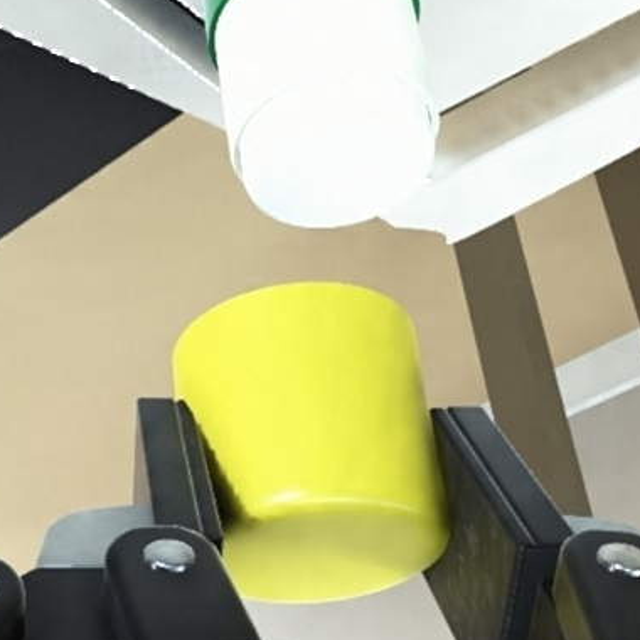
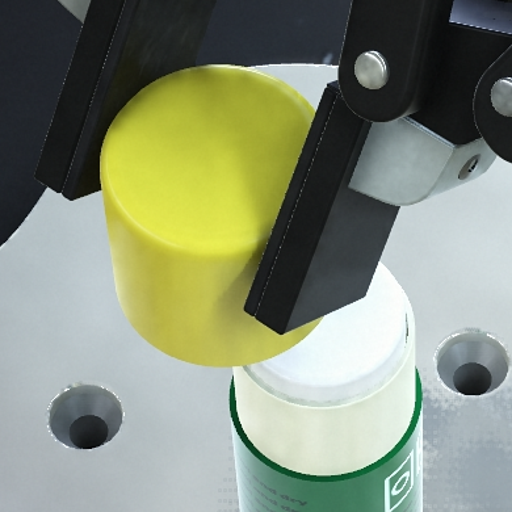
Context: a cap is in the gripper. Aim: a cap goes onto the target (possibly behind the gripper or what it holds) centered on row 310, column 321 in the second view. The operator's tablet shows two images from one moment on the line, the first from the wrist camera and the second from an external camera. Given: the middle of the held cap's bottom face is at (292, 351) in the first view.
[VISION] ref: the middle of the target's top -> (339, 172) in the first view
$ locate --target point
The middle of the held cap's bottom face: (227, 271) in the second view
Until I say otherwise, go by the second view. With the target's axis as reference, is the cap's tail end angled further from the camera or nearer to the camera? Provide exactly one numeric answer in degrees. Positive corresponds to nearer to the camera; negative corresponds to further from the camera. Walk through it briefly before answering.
If it were straight, the cap would be seen about 32° from end-on
It's seen about 32° from end-on
Its tail end leans 32 - 32 = 0°
So: 0

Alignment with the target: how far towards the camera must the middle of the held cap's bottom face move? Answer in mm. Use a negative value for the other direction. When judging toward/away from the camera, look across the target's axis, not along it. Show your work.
The second view: leading end at (227, 271), target at (321, 310)
The first view: leading end at (292, 351), target at (339, 172)
Let g be the gap along the axis, d the offset away from the second view's camera, and s the offset to the right in the second view
s ≈ -13.0 mm
In the second view it looks 6.0 mm out along the axis: 0.51 g + 0.86 d + 0.02 s = 6.0
In the first view it looks 21.2 mm out along the axis: 0.78 g - 0.57 d - 0.26 s = 21.2
Solving: g = 19.6 mm, d = -4.4 mm
So: -4.4

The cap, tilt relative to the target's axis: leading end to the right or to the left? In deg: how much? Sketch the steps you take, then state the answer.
Leading end at (227, 271)
20 mm back along its center line: (218, 192)
If it were straight, that would be at (219, 194)
The difference has a component of 0.5 px to the left
At about 7.46 px/mm, that's 0.5 / 7.46 = 0.1 mm
Its tail end leans asin(0.1 / 20) = 0° that way
So: 0°

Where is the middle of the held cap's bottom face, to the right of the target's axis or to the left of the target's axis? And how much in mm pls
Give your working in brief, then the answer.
Leading end at (227, 271), target at (321, 310)
Gap along the axis ≈ 19.6 mm
Pushed straight on, it lands at (233, 342)
Its miss has a component of 89.6 px to the left
Scale that way ≈ 6.91 px/mm
Offset = 89.6 / 6.91 = 13.0 mm
So: left, 13.0 mm
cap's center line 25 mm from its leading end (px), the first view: (316, 525)
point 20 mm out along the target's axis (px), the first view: (362, 299)
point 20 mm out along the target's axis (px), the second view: (317, 237)
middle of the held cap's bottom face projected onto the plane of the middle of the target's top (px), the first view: (274, 230)
